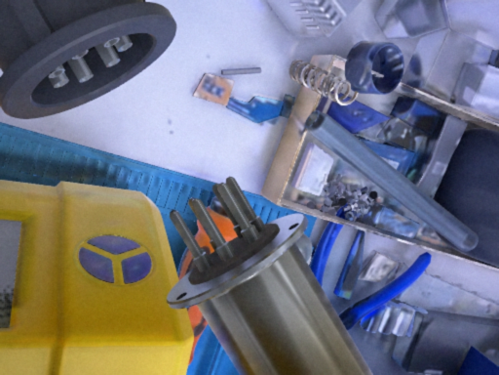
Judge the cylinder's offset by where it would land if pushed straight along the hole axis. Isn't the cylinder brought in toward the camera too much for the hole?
No

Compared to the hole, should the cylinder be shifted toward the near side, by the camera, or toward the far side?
Toward the near side, 6 mm.

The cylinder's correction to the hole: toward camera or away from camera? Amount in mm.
Toward camera, 6 mm.

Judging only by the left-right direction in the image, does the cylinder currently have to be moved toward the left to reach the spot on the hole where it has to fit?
Yes

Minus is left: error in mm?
4 mm

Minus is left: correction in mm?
-4 mm
